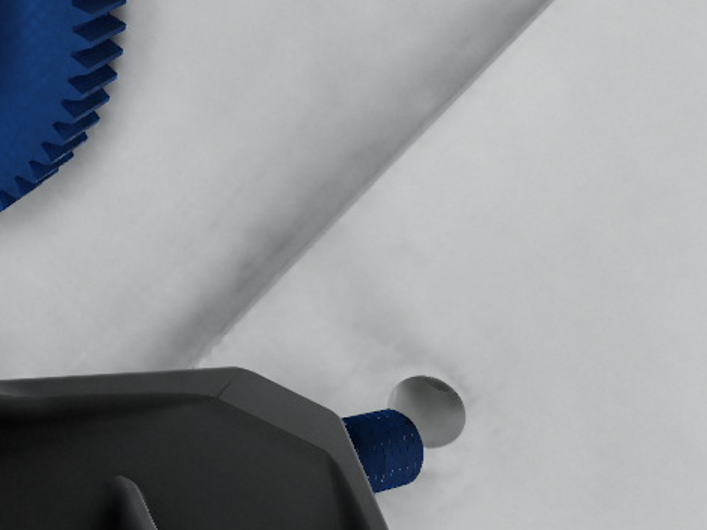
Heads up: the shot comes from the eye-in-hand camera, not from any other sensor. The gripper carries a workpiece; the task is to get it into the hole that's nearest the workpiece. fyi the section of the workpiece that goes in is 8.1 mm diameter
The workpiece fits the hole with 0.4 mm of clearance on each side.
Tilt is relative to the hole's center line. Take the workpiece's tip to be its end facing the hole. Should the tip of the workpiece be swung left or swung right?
It should be swung left.
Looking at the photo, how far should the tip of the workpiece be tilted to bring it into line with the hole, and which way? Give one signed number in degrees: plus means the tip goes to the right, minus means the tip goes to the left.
-29°
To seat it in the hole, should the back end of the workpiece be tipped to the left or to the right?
right
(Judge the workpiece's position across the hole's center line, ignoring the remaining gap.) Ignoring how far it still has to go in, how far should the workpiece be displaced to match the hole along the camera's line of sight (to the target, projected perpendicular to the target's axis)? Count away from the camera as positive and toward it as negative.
+1.1 mm
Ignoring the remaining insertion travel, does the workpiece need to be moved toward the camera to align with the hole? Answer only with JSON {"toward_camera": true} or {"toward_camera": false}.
{"toward_camera": false}
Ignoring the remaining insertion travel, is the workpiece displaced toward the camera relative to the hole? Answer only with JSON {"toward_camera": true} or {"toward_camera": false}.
{"toward_camera": true}
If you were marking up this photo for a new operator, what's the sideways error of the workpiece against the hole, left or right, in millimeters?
Left, 1.7 mm
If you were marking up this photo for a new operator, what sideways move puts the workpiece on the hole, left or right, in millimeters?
Right, 1.7 mm
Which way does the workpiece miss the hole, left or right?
left
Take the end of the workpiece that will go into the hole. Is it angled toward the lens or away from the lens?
Away from the lens
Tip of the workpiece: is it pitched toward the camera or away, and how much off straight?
Away, 7°
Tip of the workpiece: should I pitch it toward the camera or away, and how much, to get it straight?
Toward, 7°
